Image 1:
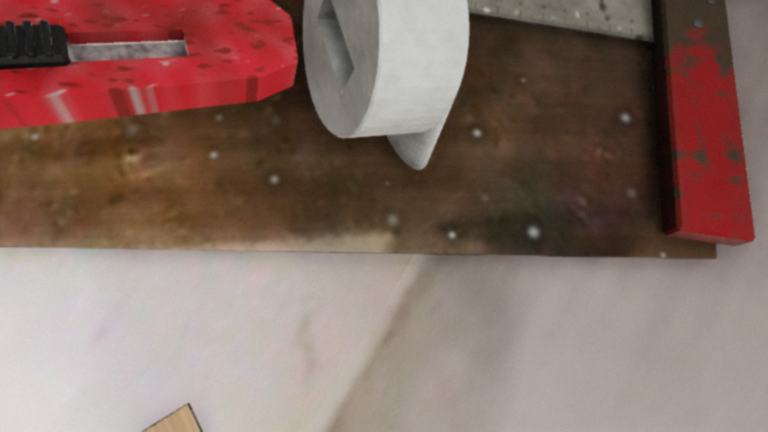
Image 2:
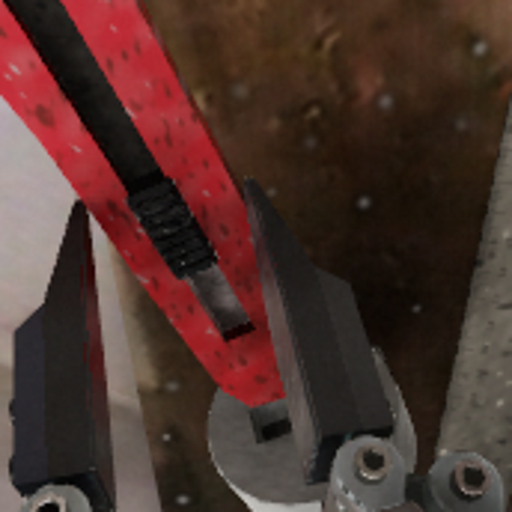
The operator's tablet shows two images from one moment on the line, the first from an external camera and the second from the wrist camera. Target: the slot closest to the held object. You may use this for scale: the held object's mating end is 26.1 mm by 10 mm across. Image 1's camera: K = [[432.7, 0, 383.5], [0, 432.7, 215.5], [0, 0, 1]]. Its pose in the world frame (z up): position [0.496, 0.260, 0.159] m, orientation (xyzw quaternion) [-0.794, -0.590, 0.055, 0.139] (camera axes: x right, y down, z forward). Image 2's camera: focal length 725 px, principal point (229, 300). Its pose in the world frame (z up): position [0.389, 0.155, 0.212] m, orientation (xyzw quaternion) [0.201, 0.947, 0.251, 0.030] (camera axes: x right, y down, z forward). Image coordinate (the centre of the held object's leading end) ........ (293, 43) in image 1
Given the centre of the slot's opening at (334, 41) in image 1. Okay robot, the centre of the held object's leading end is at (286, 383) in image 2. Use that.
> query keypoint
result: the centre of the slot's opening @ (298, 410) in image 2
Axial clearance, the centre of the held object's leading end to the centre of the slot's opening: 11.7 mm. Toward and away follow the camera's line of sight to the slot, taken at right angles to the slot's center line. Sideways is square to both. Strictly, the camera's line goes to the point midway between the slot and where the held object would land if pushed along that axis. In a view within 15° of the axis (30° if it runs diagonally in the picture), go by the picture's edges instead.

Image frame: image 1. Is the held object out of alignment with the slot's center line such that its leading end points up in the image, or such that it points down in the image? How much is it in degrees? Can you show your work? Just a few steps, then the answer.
Leading end at (293, 43)
50 mm back along its center line: (84, 52)
If it were straight, that would be at (79, 36)
The difference has a component of 16.2 px down in the image
At about 4.77 px/mm, that's 16.2 / 4.77 = 3.4 mm
Its rear end leans asin(3.4 / 50) = 4° that way, so its leading end points up in the image
Final answer: 4° up
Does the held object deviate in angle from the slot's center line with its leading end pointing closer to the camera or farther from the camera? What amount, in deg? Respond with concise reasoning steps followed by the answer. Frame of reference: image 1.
If it were straight, the held object would be seen about 72° from end-on
It's seen about 75° from end-on
Its rear end leans 75 - 72 = 3° farther from the camera, so its leading end points closer to the camera
Final answer: 3° closer
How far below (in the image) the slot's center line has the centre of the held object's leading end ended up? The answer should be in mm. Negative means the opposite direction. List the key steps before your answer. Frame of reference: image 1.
Leading end at (293, 43), slot at (334, 41)
Gap along the axis ≈ 11.7 mm
Pushed straight in, it lands at (332, 44)
Its miss has a component of 3.1 px down in the image
Scale that way ≈ 3.7 px/mm
Offset = 3.1 / 3.7 = 0.8 mm
Final answer: +0.8
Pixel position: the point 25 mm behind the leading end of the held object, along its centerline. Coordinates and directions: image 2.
(251, 325)
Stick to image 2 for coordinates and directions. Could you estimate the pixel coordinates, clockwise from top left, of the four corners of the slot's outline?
(248, 410), (339, 376), (351, 410), (256, 445)
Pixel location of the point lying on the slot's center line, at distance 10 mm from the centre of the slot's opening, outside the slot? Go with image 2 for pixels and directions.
(287, 392)
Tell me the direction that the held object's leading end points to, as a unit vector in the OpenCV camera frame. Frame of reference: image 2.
[0.39, 0.64, 0.67]
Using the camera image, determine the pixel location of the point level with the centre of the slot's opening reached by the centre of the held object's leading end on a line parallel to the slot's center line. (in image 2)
(298, 404)
